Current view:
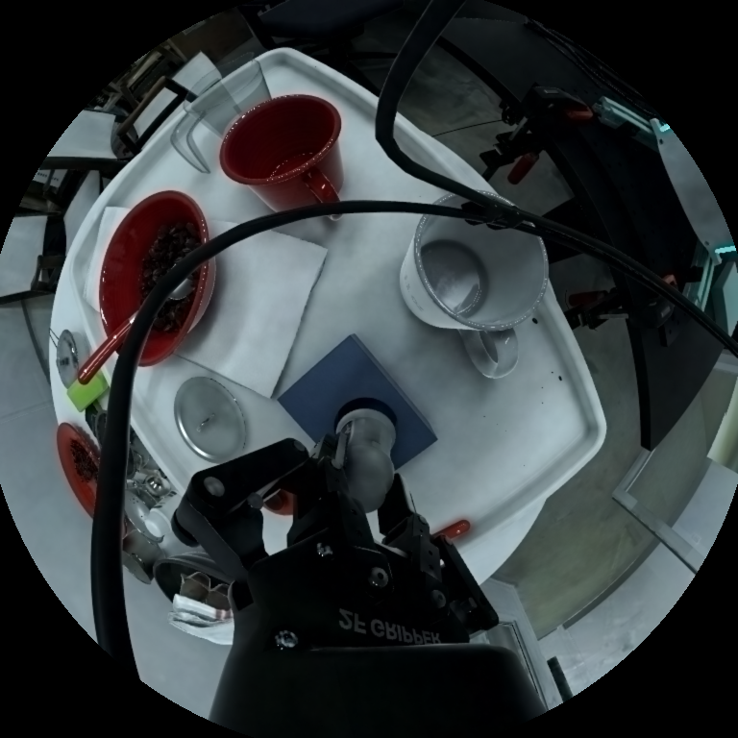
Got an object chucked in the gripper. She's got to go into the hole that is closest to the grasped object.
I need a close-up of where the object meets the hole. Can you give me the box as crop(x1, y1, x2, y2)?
crop(290, 370, 450, 530)
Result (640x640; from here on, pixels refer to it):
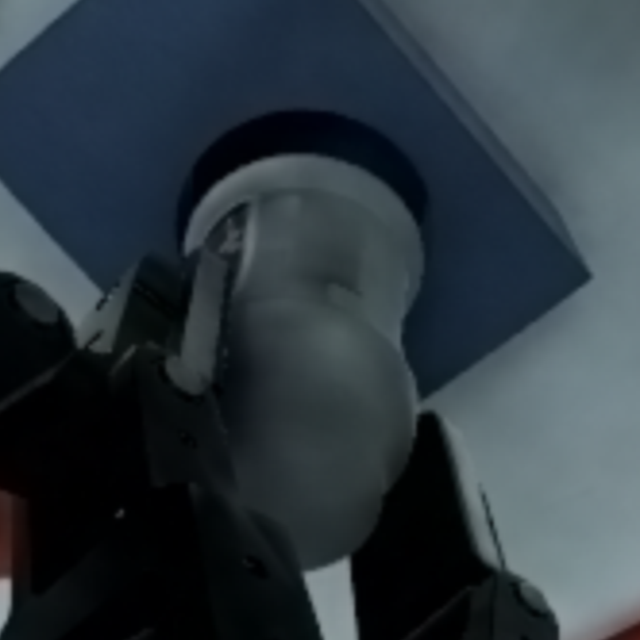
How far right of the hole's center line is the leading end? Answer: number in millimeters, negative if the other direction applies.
0
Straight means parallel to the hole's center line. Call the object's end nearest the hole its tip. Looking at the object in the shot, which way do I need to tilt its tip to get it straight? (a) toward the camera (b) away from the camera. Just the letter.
b
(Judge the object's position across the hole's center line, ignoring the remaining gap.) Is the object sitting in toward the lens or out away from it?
out
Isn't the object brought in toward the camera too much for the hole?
No
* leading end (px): (303, 258)
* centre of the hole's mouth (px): (304, 233)
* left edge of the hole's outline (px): (175, 217)
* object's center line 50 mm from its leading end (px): (285, 423)
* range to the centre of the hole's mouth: 20.5 cm
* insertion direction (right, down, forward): [0.03, -0.16, 0.99]
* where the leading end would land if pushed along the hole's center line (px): (304, 250)
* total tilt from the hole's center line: 6 deg
